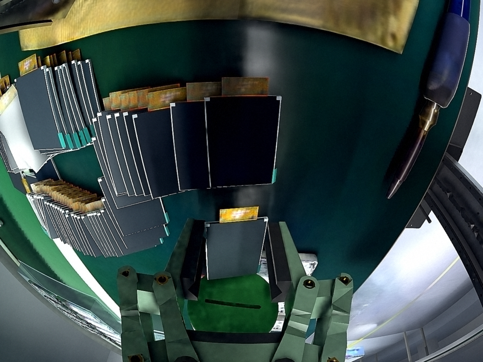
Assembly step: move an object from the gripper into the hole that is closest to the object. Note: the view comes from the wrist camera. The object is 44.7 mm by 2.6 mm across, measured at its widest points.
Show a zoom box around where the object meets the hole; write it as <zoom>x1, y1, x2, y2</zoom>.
<zoom>160, 190, 320, 350</zoom>
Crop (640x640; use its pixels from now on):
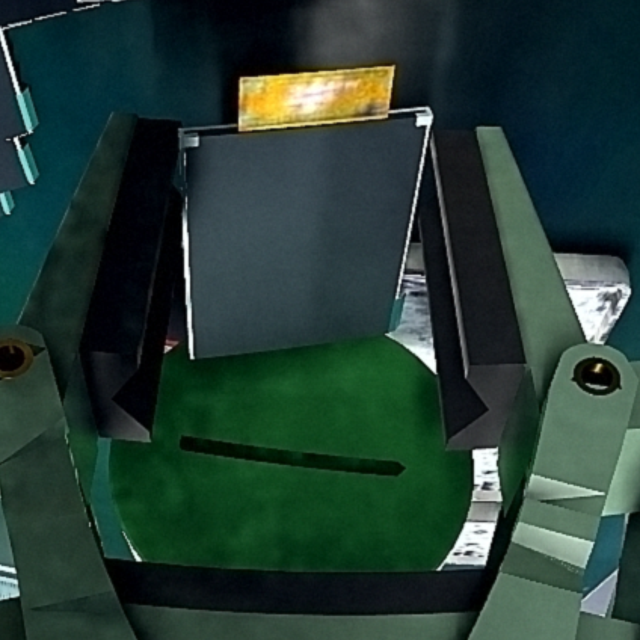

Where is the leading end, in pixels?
(296, 345)

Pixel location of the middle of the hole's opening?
(292, 458)

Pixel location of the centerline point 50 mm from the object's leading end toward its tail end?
(307, 170)

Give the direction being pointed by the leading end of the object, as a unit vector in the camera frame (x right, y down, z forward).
[-0.06, 0.87, 0.48]

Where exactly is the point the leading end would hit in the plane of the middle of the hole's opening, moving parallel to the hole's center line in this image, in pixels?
(295, 359)

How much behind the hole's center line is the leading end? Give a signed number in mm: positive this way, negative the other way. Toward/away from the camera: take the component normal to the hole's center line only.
+24

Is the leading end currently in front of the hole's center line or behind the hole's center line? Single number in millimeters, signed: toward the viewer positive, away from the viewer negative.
-24

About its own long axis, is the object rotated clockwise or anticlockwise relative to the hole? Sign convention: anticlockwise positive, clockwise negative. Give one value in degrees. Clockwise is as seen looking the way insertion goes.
+18.6

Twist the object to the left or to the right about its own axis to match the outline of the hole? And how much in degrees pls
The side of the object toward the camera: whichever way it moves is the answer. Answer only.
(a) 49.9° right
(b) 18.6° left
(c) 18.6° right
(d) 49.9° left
b

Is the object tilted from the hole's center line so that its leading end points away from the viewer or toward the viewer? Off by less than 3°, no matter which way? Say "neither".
Toward

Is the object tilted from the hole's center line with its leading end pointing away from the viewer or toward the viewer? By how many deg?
Toward, 6.7°

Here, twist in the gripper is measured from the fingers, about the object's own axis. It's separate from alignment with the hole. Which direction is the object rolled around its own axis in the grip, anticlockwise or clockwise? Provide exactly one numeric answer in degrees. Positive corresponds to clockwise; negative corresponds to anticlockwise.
-12.9
